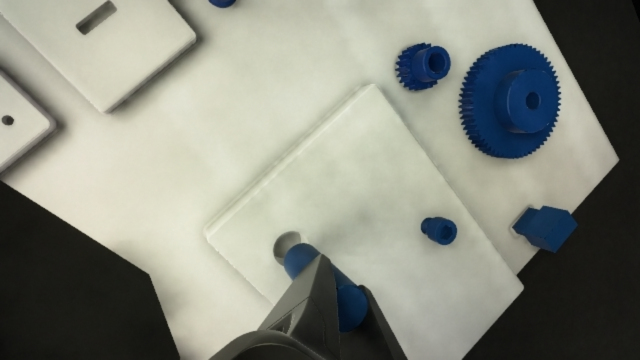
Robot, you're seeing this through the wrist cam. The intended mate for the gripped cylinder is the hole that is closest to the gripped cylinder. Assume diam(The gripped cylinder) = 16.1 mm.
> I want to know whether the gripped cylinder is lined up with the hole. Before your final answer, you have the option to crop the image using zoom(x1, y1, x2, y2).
zoom(260, 220, 390, 350)
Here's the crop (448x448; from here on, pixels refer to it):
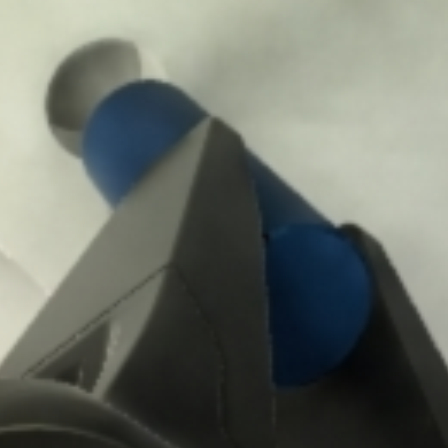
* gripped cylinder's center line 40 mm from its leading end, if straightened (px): (252, 264)
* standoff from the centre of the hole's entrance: 12.8 mm
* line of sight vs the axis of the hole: 22 degrees
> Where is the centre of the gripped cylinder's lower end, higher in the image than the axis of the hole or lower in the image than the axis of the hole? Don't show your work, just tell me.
lower
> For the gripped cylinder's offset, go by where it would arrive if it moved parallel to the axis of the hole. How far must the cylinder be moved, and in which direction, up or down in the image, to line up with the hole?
1.6 mm up
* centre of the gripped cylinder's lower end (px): (142, 140)
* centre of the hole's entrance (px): (108, 101)
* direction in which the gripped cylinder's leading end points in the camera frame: [-0.33, -0.13, 0.93]
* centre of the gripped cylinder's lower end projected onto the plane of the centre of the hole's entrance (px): (116, 111)
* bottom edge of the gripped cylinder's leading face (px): (142, 202)
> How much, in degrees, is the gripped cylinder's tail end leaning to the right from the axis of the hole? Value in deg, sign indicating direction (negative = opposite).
1
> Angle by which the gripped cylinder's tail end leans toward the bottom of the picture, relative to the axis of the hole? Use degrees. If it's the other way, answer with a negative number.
1
